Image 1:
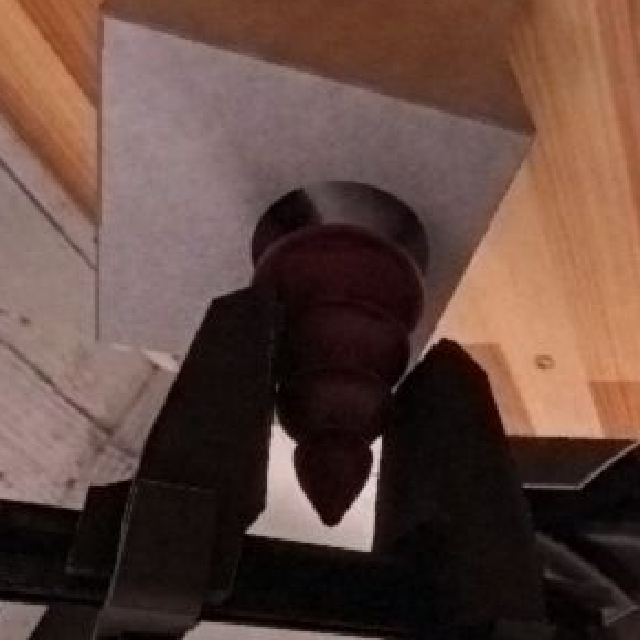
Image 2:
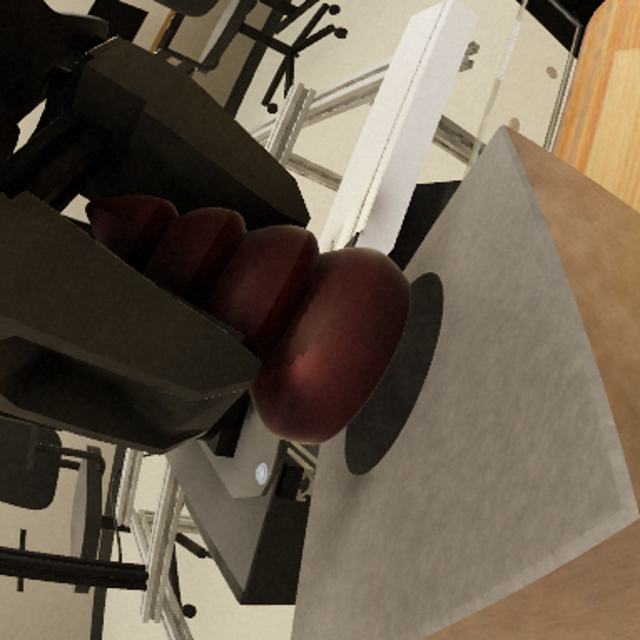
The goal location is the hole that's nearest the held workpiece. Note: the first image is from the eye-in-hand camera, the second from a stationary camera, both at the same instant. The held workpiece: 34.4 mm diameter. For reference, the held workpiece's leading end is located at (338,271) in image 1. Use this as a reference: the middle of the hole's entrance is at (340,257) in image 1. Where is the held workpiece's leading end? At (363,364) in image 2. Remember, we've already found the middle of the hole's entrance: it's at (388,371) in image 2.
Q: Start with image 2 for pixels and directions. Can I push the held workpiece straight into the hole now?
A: Not yet. Swing the held workpiece's rear end 8 degrees toward the bottom of the picture and 5 degrees to the far side, pivoting on its leading end. Then slide it straight in.
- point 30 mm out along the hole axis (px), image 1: (339,366)
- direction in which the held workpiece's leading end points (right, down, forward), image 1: [-0.01, -0.82, 0.57]
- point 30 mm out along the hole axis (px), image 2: (222,305)
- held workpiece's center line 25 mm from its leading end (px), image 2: (232,288)
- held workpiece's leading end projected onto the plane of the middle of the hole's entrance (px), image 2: (388,373)
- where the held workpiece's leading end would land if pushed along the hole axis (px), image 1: (338,256)
